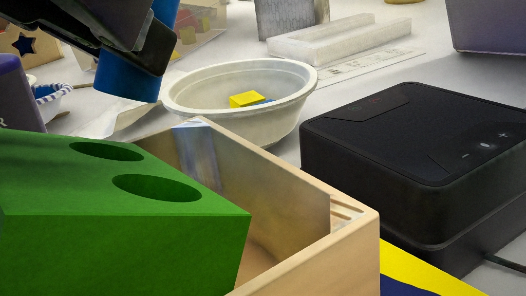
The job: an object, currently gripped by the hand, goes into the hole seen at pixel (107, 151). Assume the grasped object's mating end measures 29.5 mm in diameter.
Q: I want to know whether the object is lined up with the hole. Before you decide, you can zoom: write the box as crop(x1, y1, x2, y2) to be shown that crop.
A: crop(30, 60, 170, 200)
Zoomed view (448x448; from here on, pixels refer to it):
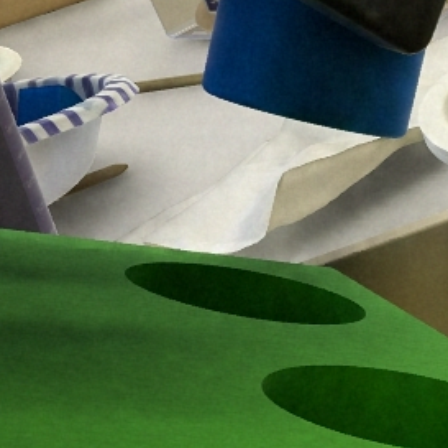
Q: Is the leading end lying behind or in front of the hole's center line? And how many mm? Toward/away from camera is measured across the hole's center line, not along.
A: behind, 27.0 mm
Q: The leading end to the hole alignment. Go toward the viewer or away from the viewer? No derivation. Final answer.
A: toward
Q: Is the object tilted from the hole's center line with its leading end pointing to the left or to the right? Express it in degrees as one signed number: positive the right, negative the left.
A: -1
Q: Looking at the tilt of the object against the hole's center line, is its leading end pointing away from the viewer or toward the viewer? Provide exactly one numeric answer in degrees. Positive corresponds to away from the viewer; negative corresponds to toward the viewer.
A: 0
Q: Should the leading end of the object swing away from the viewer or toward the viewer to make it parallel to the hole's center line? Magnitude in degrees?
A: 0°
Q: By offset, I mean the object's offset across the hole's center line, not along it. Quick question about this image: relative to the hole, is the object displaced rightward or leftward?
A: It's displaced rightward.
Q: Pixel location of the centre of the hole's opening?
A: [249, 292]
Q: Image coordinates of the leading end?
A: [305, 115]
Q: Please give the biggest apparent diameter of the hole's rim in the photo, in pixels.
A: 245 px
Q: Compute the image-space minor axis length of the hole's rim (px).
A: 46 px
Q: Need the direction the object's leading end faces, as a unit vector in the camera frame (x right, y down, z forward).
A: [-0.25, 0.96, 0.11]
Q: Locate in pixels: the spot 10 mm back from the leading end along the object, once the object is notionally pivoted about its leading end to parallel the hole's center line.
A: [318, 48]
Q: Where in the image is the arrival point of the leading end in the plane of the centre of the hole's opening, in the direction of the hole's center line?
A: [275, 259]
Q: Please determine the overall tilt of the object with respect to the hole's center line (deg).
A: 1°
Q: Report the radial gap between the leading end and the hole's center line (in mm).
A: 27.1 mm
